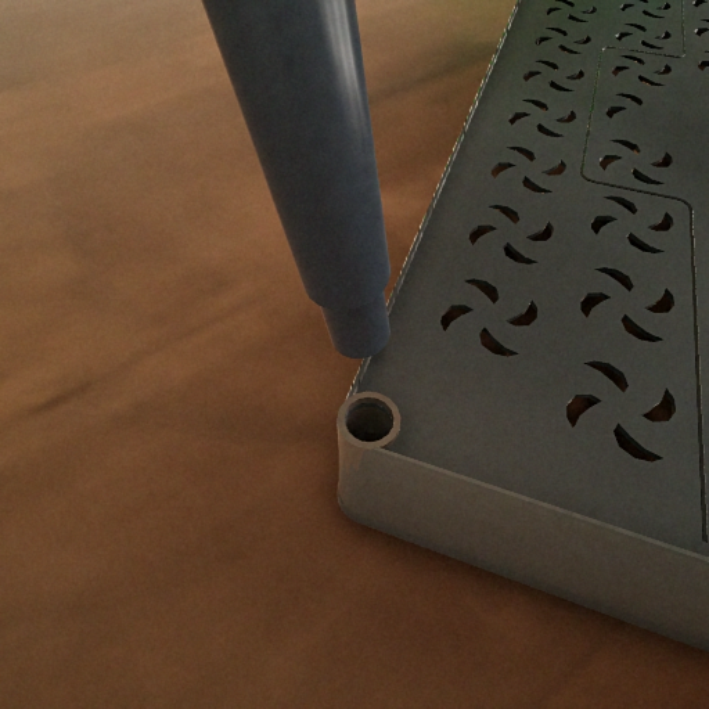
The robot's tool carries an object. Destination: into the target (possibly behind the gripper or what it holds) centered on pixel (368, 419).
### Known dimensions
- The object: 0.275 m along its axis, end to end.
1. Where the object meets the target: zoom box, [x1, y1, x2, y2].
[150, 180, 570, 600]
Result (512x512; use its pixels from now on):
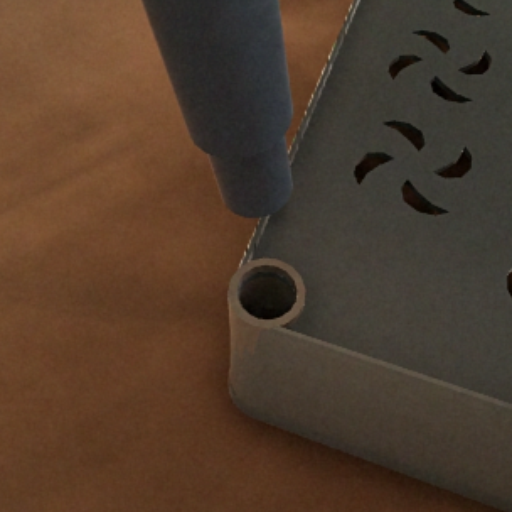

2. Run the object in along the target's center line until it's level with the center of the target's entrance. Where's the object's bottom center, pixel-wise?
(255, 278)

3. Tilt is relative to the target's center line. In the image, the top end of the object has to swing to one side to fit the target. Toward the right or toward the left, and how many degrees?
Toward the right, 9°

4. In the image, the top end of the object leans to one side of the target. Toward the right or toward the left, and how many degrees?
Toward the left, 9°

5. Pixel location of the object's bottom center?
(256, 187)

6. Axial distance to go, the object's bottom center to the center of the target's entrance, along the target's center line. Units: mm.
32.3 mm

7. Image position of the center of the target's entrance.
(266, 291)

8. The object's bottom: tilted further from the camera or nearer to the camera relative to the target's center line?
further

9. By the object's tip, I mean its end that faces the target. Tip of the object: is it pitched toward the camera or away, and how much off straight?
Away, 2°

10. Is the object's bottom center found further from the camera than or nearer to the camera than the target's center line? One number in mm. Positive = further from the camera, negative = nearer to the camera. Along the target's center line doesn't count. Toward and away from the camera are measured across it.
3.1

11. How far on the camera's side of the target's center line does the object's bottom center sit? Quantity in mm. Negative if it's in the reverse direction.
-3.1

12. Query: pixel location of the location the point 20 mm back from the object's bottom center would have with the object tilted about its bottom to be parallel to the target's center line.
(257, 103)

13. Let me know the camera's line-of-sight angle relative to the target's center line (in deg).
28

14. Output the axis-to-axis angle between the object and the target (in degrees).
9
